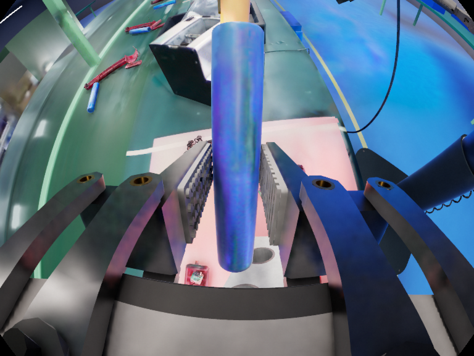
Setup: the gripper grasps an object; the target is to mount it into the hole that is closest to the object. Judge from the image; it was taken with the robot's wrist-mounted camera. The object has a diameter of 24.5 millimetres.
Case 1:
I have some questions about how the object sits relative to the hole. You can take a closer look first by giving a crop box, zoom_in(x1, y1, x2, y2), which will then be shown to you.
zoom_in(140, 136, 360, 356)
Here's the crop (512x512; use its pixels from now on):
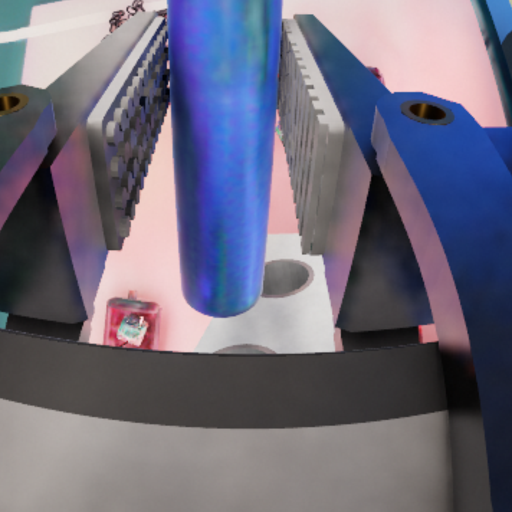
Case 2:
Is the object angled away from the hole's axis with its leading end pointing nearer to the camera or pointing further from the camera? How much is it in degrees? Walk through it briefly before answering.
If it were straight, the object would be seen about 56° from end-on
It's seen about 42° from end-on
Its rear end leans 56 - 42 = 14° nearer to the camera, so its leading end points further from the camera
So: 14° further
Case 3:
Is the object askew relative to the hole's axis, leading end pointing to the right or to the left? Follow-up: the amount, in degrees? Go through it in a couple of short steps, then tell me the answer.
Leading end at (221, 291)
50 mm back along its center line: (223, 152)
If it were straight, that would be at (191, 137)
The difference has a component of 26.8 px to the right
At about 3.89 px/mm, that's 26.8 / 3.89 = 6.9 mm
Its rear end leans asin(6.9 / 50) = 8° that way, so its leading end points to the left
So: 8° left
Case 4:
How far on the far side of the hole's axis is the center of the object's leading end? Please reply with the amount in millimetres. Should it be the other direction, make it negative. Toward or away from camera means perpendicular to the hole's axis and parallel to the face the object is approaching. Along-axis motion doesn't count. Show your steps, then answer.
Leading end at (221, 291), hole at (239, 373)
Gap along the axis ≈ 33.7 mm
Pushed straight in, it lands at (237, 367)
Its miss has a component of 6.6 px further from the camera
Scale that way ≈ 1.94 px/mm
Offset = 6.6 / 1.94 = 3.4 mm
So: 3.4
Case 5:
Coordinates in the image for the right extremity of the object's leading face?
(259, 286)
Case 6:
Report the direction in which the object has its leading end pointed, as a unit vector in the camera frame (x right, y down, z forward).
[-0.01, 0.92, 0.40]
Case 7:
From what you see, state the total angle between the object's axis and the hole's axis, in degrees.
17
